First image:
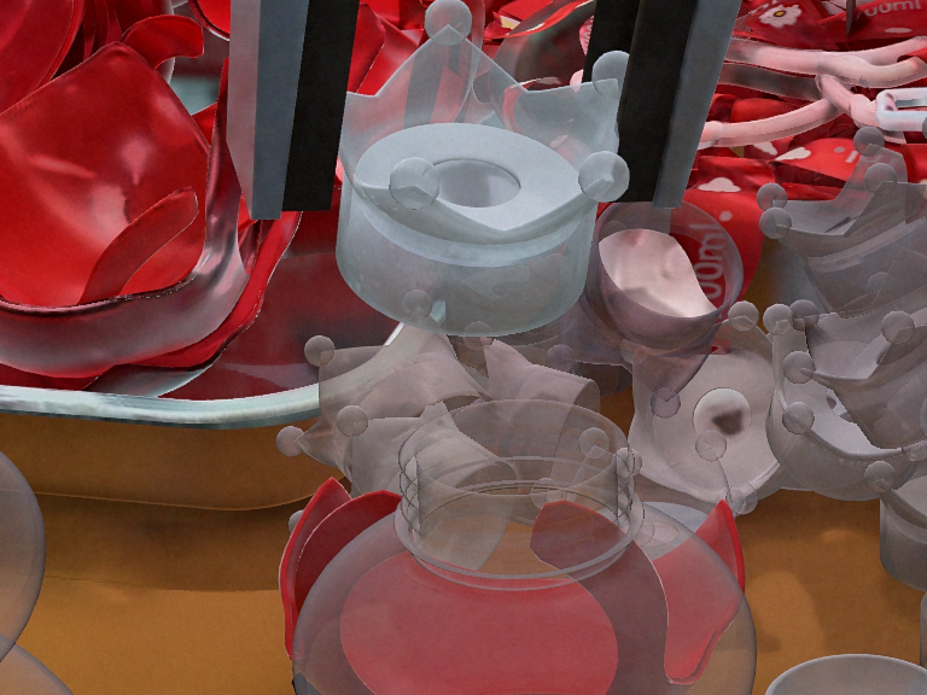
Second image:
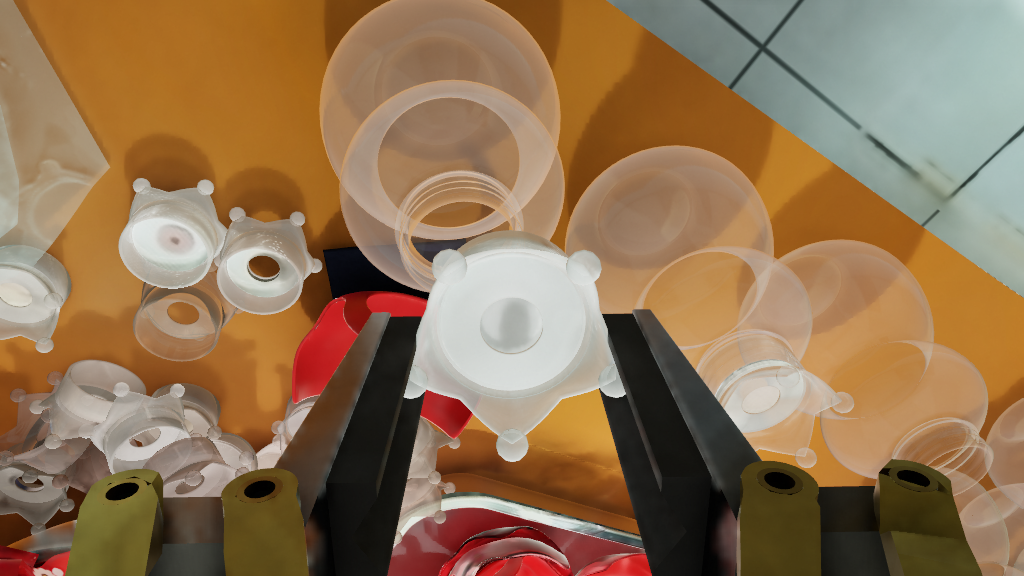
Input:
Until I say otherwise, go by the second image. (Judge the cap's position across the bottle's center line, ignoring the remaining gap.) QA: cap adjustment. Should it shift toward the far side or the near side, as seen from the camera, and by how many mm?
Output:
Far side, 4.0 mm

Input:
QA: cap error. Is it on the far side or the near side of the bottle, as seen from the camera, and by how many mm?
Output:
Near side, 4.0 mm

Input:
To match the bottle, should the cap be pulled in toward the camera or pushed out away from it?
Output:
Pushed out

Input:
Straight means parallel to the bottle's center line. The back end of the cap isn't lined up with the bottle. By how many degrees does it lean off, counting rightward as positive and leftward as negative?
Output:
-3°

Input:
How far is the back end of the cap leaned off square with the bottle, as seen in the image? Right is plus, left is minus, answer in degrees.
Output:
-3°

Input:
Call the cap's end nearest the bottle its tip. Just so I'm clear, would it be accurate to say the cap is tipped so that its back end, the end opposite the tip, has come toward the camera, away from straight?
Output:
Yes

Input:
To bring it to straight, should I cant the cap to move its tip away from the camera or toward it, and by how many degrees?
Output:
Tip toward the camera, 15°

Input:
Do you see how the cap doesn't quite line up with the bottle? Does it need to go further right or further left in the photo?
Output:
It needs to go further left.
